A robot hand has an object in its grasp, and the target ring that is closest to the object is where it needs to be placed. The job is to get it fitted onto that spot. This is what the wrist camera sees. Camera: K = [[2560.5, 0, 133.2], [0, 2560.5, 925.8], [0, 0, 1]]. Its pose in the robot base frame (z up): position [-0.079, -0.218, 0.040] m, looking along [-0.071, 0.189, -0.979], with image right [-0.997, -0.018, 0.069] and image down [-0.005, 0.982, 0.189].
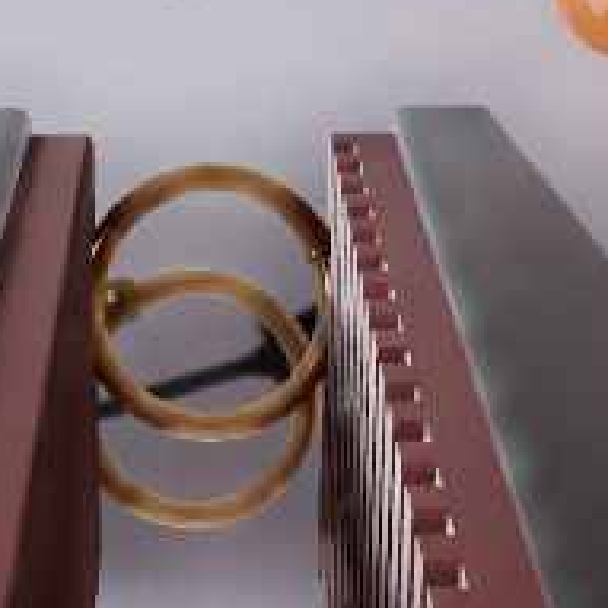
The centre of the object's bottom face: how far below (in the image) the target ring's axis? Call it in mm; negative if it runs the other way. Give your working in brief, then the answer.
Leading end at (218, 300), target ring at (191, 392)
Gap along the axis ≈ 4.2 mm
Pushed straight on, it lands at (209, 304)
Its miss has a component of 87.6 px up in the image
Scale that way ≈ 20.91 px/mm
Offset = 87.6 / 20.91 = 4.2 mm
So: -4.2
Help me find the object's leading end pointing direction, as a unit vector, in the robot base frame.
[-0.09, -0.05, -0.99]
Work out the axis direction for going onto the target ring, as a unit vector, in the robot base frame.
[0.00, 0.00, -1.00]
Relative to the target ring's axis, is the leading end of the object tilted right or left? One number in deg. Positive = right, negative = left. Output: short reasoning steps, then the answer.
Leading end at (218, 300)
10 mm back along its center line: (220, 300)
If it were straight, that would be at (241, 288)
The difference has a component of 20.7 px left
At about 22.91 px/mm, that's 20.7 / 22.91 = 0.9 mm
Its tail end leans asin(0.9 / 10) = 5° that way, so its leading end points right
So: 5
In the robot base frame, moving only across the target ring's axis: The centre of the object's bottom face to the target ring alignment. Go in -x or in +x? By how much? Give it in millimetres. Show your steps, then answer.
Move right ≈ -0.9 mm, along [-1.00, -0.02, 0.00]
Move down in the image ≈ 4.2 mm, along [-0.02, 1.00, 0.00]
x: -0.9 × -1.0 + 4.2 × -0.02 = 0.8 mm
So: +x, 0.8 mm
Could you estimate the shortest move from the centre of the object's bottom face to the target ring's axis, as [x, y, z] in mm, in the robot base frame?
[0.8, 4.2, 0.0]
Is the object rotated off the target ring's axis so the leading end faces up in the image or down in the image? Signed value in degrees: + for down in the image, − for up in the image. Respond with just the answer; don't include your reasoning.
-3
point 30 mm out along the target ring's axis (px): (264, 380)
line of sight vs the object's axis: 1 deg
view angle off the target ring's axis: 5 deg
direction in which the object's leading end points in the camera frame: [0.02, -0.24, 0.97]
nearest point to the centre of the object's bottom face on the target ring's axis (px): (199, 390)
